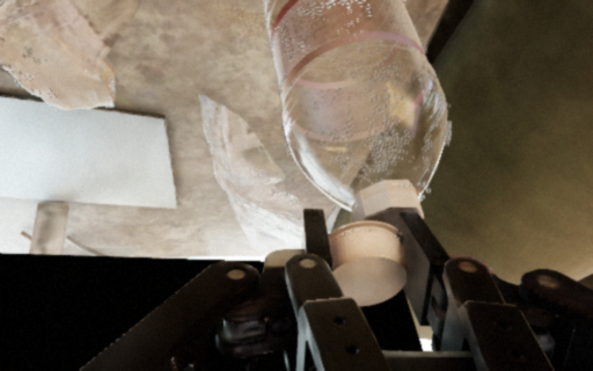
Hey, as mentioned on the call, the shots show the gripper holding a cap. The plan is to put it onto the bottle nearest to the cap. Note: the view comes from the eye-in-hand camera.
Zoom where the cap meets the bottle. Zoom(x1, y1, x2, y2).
zoom(290, 111, 550, 371)
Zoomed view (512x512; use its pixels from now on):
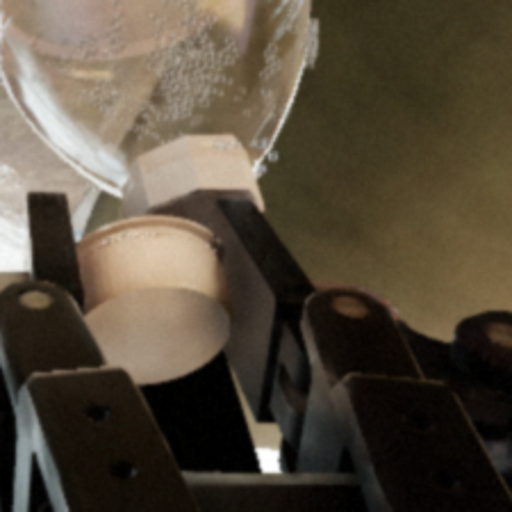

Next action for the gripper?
Tilt the cap's tail end 16° away from the viewer, pivoting on its leading end. Move the cap 12.2 mm to the right and 5.4 mm away from the viewer. Then guide it straight on.

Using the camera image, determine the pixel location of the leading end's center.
(139,273)

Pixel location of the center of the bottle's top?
(197,221)

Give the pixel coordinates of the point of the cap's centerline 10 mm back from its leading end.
(149,319)

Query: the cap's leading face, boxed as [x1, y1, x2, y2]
[53, 214, 225, 326]

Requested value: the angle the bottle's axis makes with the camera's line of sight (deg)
65°

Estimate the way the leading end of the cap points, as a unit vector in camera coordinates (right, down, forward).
[-0.08, -0.67, 0.74]

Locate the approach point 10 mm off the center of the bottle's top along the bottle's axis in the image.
(210,270)

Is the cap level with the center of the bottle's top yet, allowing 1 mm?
No

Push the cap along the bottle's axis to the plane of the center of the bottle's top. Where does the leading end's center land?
(128,224)
